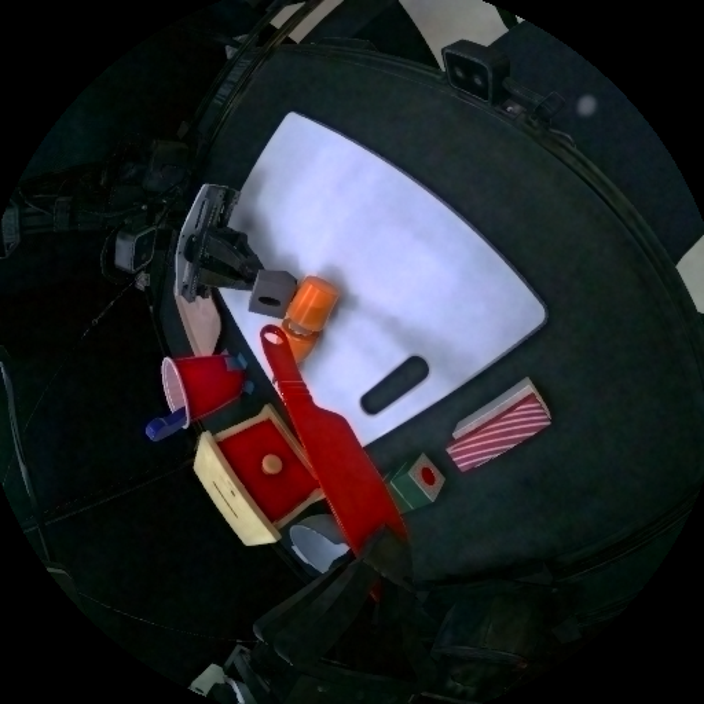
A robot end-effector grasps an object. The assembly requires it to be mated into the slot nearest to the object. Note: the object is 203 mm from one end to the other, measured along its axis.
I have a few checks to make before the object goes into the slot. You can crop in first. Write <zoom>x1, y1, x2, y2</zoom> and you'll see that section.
<zoom>190, 240, 370, 420</zoom>
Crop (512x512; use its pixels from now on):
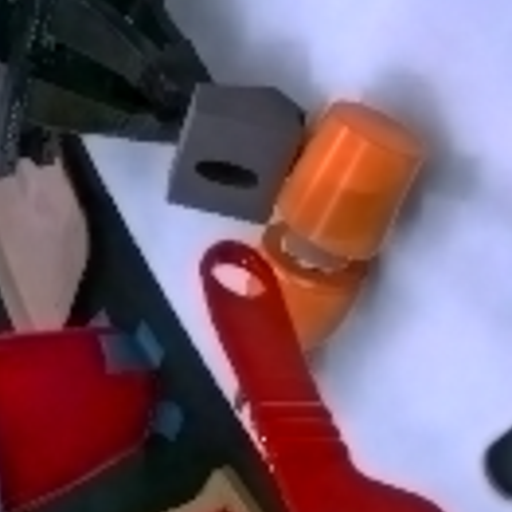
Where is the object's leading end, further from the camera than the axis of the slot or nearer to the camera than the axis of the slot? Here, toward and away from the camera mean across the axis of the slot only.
Nearer
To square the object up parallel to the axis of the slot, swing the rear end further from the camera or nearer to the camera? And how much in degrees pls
Nearer, 3 deg
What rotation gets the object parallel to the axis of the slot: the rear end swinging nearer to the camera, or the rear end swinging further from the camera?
Nearer
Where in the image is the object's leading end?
[225, 247]
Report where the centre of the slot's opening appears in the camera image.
[228, 174]
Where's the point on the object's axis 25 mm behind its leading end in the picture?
[249, 304]
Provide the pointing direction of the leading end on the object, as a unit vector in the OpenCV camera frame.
[-0.48, -0.67, 0.57]
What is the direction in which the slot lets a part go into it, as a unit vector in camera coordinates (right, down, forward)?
[-0.26, -0.65, 0.71]
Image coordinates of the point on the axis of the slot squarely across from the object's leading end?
[230, 256]
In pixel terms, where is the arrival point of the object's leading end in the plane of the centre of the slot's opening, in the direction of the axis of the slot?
[224, 165]
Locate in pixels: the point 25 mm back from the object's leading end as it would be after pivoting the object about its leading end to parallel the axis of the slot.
[227, 303]
